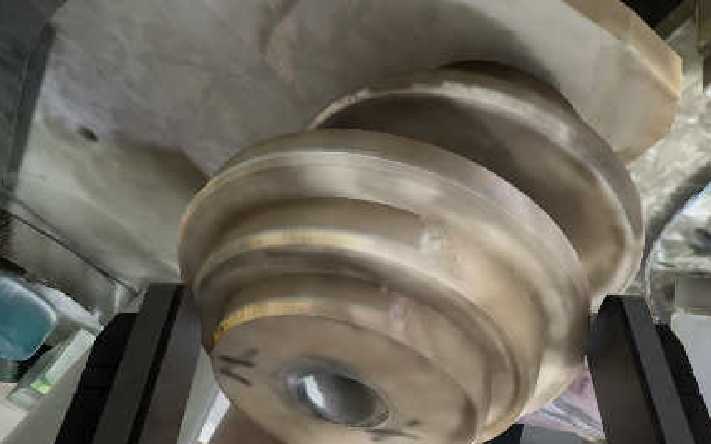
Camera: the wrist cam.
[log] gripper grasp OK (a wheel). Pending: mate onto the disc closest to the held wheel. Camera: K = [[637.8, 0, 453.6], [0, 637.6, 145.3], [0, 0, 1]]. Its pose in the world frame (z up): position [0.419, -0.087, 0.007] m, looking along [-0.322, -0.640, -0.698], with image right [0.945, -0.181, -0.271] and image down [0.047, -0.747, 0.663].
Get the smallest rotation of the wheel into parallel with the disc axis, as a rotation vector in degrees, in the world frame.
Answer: [4, -5, 0]
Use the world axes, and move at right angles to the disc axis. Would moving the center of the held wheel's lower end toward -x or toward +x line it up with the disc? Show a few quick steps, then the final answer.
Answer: Move to the right ≈ 11.5 mm, along [0.90, -0.43, 0.00]
Move away from the viewer ≈ -0.7 mm, along [-0.43, -0.90, 0.00]
x: 11.5 × 0.9 + -0.7 × -0.43 = 10.7 mm
Answer: +x
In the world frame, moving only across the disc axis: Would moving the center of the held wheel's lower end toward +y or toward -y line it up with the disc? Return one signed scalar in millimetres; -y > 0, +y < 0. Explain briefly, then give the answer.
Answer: Move to the right ≈ 11.5 mm, along [0.90, -0.43, 0.00]
Move away from the viewer ≈ -0.7 mm, along [-0.43, -0.90, 0.00]
y: 11.5 × -0.43 + -0.7 × -0.9 = -4.3 mm
Answer: 4.3
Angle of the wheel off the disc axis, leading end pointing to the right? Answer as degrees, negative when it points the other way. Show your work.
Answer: Leading end at (388, 284)
30 mm back along its center line: (348, 397)
If it were straight, that would be at (339, 401)
The difference has a component of 7.8 px to the right
At about 4.8 px/mm, that's 7.8 / 4.8 = 1.6 mm
Its rear end leans asin(1.6 / 30) = 3° that way, so its leading end points to the left
Answer: -3
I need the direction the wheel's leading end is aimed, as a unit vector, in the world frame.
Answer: [-0.10, -0.07, -0.99]
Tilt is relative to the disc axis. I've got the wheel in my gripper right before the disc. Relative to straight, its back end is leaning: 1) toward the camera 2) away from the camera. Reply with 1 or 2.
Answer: 1
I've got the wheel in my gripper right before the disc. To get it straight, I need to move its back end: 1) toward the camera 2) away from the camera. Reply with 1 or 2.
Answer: 2
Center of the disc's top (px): (457, 230)
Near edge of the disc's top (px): (511, 106)
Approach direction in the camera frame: [0.27, -0.66, 0.70]
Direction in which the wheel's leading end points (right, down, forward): [0.19, -0.61, 0.77]
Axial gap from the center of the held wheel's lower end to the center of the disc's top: 22.3 mm
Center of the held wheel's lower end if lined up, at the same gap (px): (432, 300)
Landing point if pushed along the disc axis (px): (416, 216)
